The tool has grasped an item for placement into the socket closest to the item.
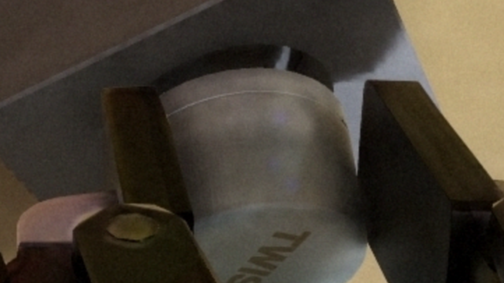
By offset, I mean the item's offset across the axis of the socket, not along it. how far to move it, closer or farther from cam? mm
farther, 0.7 mm
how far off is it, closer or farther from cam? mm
closer, 0.7 mm
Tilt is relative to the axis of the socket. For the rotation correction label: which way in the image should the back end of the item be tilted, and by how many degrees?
Right, 8°
